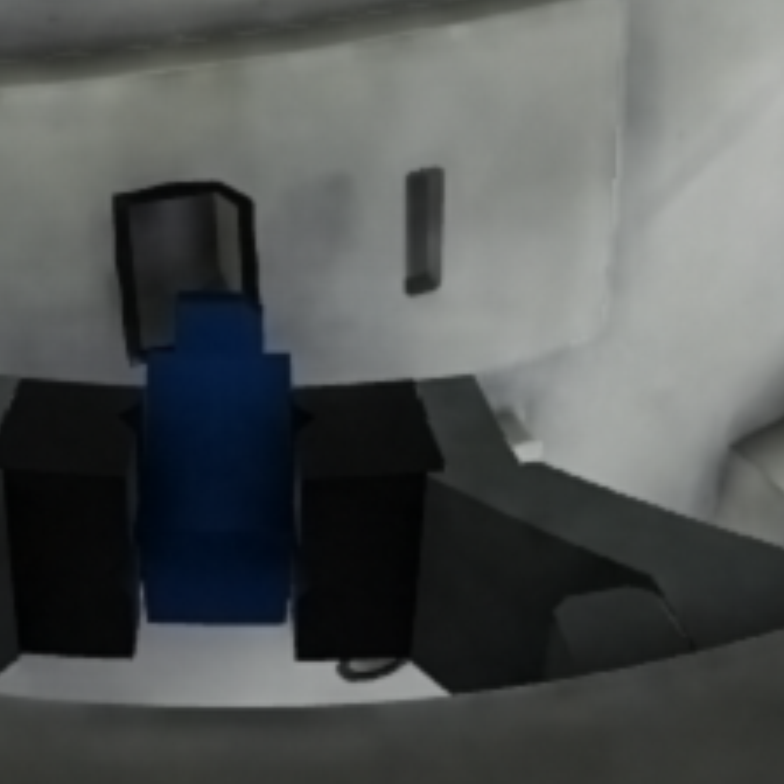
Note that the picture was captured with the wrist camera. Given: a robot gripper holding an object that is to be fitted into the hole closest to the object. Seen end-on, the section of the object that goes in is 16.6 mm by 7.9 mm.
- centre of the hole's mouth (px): (189,274)
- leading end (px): (220,343)
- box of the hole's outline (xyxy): [128, 194, 244, 352]
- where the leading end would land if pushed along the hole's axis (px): (189,277)
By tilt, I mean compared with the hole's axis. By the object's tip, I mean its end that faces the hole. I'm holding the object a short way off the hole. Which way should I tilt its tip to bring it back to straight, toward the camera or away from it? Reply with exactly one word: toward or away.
away
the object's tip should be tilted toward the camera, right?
no
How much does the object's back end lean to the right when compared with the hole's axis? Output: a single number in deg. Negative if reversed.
-20
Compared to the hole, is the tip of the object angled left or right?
Right.
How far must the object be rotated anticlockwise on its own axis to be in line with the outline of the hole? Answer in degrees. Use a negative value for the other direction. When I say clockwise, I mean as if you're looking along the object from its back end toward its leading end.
1
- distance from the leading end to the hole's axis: 0.5 mm
